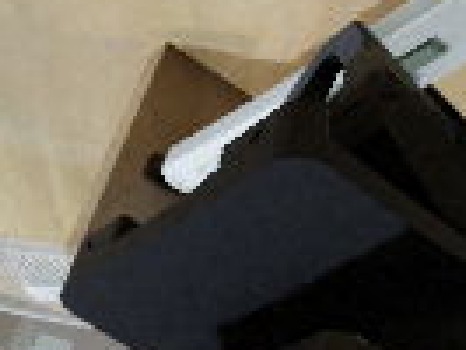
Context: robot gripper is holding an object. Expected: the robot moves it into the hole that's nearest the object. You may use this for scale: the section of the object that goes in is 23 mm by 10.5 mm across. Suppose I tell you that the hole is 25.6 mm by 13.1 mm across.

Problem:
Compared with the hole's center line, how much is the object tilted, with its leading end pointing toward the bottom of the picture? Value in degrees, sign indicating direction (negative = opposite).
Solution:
-3

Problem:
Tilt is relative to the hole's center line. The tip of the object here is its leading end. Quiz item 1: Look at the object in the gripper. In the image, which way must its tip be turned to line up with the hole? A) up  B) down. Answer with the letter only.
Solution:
B

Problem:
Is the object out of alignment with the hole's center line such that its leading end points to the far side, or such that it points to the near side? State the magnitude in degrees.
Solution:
0°

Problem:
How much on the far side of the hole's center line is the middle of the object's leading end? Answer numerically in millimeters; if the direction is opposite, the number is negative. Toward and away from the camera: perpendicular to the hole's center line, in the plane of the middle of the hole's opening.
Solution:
-2.4

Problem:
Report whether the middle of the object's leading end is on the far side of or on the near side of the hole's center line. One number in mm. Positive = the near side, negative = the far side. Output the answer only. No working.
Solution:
2.4
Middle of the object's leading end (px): (178, 177)
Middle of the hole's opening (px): (175, 178)
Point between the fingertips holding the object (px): (375, 62)
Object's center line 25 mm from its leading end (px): (215, 158)
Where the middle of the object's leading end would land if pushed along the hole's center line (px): (171, 181)
